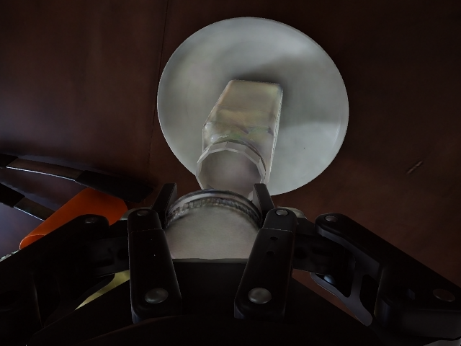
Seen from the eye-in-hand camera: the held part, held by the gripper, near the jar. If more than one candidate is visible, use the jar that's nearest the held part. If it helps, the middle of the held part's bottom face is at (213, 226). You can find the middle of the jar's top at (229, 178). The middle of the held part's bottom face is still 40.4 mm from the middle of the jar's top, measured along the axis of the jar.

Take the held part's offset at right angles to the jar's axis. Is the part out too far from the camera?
No
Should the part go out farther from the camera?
Yes
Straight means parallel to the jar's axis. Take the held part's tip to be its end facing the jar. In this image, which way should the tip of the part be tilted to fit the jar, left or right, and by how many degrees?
Right, 11 degrees
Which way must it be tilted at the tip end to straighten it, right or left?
right
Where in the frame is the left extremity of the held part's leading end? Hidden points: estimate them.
(164, 217)
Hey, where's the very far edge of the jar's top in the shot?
(220, 202)
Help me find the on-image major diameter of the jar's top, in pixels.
69
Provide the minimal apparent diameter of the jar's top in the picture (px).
55
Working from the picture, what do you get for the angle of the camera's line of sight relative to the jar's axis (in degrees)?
37
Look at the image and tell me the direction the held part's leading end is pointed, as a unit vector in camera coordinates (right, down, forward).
[0.00, -0.57, 0.82]
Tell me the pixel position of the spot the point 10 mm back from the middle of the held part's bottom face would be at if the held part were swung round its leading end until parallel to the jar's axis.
(208, 243)
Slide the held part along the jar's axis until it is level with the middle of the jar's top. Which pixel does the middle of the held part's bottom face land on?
(230, 175)
